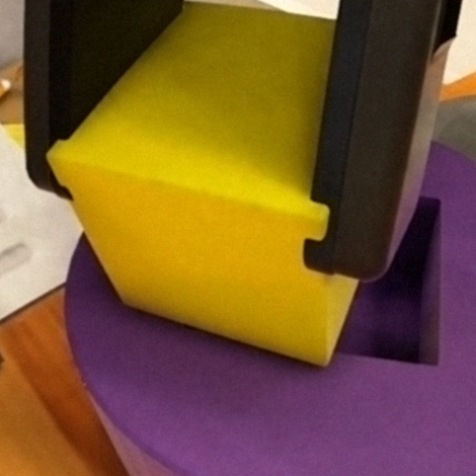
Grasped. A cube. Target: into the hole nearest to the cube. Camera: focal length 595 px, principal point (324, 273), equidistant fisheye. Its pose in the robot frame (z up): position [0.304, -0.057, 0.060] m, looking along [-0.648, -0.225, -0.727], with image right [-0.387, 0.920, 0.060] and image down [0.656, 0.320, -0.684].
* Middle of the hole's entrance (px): (327, 255)
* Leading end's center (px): (261, 245)
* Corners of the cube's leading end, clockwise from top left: (213, 151), (390, 192), (326, 368), (122, 304)
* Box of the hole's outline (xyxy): [183, 171, 440, 367]
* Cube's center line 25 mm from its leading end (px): (239, 106)
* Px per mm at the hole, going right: 6.9
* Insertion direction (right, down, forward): [-0.06, 0.68, 0.73]
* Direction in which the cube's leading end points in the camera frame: [0.01, 0.55, 0.84]
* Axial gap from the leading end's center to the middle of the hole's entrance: 3.4 mm
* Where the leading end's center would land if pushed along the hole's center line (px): (261, 262)
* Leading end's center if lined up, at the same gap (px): (329, 238)
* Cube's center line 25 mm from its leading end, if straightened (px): (259, 84)
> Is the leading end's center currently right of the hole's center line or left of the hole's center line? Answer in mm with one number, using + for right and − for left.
-9.4
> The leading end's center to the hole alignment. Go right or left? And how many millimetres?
Right, 9.4 mm
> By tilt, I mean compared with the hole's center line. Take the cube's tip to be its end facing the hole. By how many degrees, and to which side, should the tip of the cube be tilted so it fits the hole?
4° to the left
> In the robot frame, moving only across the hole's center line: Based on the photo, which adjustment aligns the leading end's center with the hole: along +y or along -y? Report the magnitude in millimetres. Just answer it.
+y, 7.9 mm
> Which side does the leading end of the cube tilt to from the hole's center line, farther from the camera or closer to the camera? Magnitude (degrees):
Farther, 10°
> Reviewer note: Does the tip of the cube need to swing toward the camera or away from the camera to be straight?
The tip needs to swing 10° toward the camera.
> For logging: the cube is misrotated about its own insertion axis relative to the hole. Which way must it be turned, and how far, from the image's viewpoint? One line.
counterclockwise 10 degrees
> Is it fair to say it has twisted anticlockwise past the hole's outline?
No
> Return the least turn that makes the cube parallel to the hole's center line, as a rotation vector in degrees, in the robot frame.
[0, -11, 0]
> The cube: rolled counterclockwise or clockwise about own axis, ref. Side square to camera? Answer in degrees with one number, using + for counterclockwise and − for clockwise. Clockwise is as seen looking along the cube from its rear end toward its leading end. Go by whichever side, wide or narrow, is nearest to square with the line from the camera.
-30
